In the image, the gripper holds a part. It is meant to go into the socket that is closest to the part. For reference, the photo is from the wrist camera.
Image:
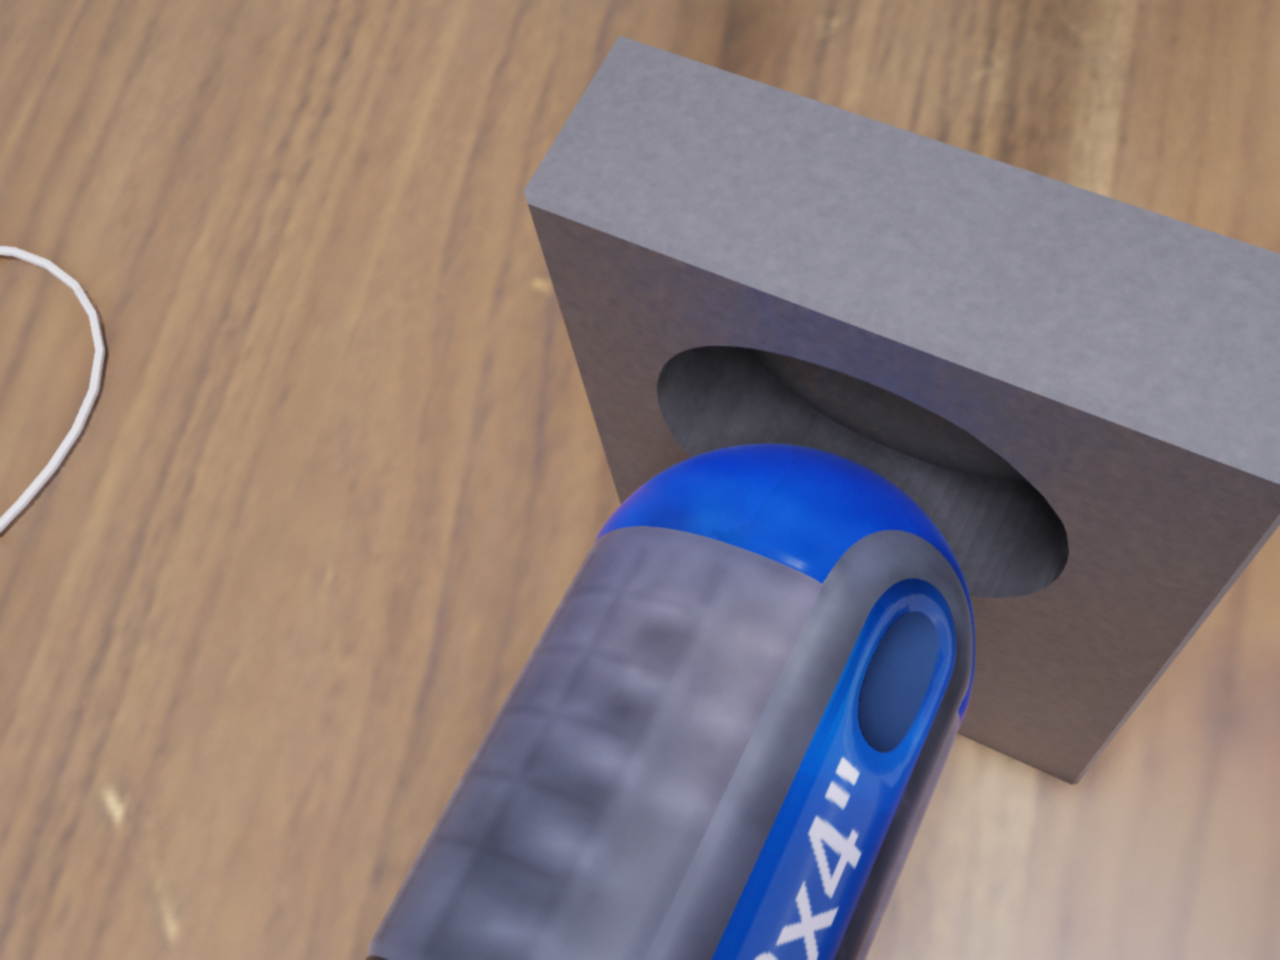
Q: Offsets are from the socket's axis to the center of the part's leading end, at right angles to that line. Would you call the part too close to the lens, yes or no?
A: No
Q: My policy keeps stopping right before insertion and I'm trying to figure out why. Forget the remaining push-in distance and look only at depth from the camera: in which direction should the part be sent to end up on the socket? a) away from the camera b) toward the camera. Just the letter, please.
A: b
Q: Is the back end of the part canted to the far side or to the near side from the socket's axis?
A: near side
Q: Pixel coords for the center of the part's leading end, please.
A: (844, 491)
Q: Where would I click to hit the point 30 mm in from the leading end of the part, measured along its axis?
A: (695, 795)
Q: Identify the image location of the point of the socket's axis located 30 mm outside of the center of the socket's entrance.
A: (700, 797)
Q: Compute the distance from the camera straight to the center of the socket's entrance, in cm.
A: 12.6 cm
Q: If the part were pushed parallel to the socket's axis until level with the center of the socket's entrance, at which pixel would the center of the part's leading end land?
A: (846, 487)
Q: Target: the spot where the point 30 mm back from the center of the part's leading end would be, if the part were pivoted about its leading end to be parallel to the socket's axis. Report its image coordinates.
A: (692, 803)
